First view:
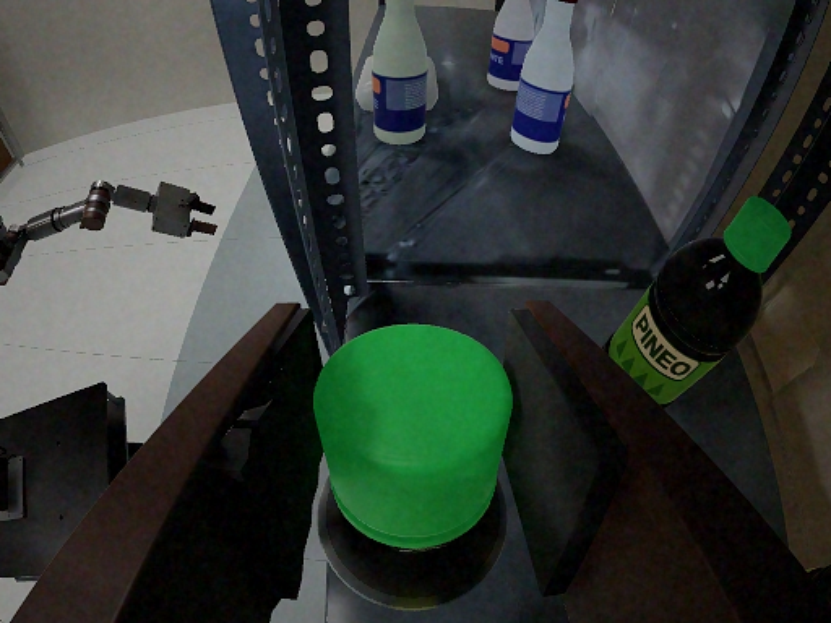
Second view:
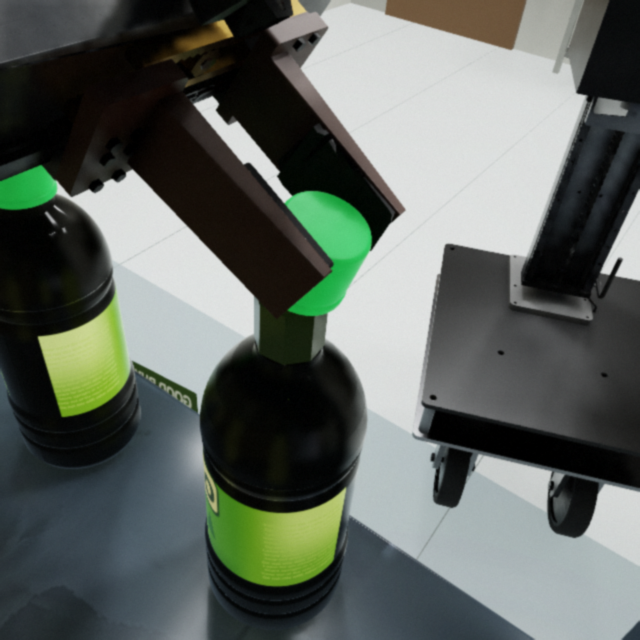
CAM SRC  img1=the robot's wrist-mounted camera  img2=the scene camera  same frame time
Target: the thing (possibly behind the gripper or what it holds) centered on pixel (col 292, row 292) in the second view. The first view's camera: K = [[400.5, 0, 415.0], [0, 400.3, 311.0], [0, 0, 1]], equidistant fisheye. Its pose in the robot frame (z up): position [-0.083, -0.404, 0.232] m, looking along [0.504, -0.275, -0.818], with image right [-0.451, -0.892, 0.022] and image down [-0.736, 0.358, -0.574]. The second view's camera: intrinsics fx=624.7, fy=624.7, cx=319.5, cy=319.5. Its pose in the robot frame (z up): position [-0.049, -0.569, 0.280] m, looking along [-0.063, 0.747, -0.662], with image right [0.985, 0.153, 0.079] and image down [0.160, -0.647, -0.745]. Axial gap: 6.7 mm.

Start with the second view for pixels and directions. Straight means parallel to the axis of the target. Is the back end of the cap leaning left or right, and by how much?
Right, 16°

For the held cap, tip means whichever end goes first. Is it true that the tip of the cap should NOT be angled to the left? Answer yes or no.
yes
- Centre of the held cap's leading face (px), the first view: (413, 474)
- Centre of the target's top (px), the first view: (417, 491)
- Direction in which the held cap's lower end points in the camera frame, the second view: [-0.35, 0.57, 0.74]

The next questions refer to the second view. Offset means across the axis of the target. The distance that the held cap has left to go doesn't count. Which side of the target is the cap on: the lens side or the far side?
the lens side
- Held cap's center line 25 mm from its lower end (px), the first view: (412, 382)
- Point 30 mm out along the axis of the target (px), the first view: (422, 455)
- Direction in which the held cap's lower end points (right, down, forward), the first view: [0.00, 0.81, 0.59]
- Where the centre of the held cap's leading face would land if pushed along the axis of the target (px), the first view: (412, 480)
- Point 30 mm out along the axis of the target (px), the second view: (297, 213)

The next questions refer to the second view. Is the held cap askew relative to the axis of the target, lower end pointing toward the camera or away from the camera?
Away
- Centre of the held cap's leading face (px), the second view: (300, 277)
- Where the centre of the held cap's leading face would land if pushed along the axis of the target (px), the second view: (299, 294)

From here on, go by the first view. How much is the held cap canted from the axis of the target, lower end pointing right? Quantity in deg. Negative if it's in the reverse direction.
1

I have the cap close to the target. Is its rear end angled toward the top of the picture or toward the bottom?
Top
